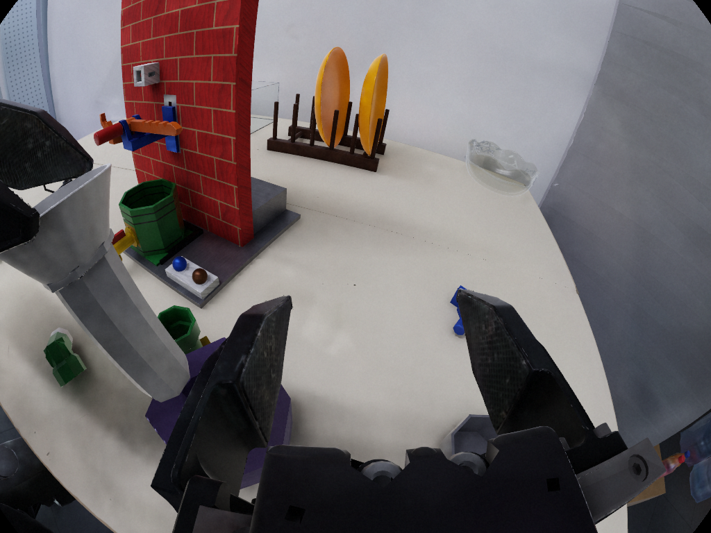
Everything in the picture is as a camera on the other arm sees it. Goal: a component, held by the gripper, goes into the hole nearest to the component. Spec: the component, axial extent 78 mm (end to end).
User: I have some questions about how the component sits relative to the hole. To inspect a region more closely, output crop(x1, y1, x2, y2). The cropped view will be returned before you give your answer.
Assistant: crop(0, 173, 360, 533)
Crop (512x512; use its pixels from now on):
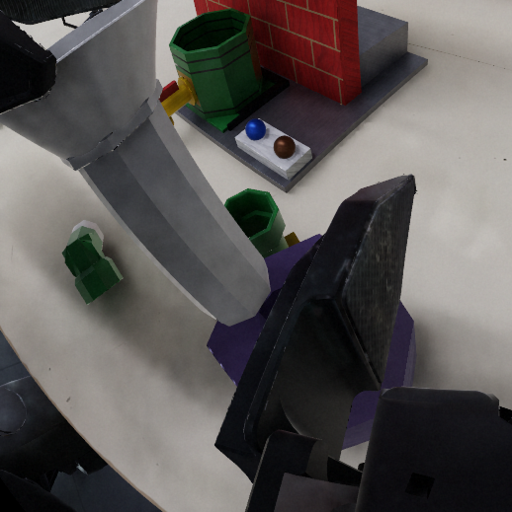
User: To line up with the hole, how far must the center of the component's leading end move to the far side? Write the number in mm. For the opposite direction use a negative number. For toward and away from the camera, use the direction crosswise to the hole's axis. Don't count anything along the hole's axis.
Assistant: +11.6
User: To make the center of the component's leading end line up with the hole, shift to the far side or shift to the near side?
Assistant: far side
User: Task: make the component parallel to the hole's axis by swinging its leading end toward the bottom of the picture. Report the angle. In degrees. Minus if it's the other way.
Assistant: +1.0
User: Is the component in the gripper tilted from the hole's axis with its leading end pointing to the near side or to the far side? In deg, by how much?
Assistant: far side, 5.0°
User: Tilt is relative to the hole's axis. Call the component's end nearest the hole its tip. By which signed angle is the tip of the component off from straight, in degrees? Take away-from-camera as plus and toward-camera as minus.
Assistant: +5.0°
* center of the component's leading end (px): (239, 292)
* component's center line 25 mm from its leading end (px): (188, 234)
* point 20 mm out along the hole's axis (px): (255, 274)
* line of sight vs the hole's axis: 47.5°
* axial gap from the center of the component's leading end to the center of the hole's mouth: 27.8 mm
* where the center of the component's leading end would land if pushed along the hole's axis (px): (289, 342)
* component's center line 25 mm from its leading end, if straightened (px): (187, 230)
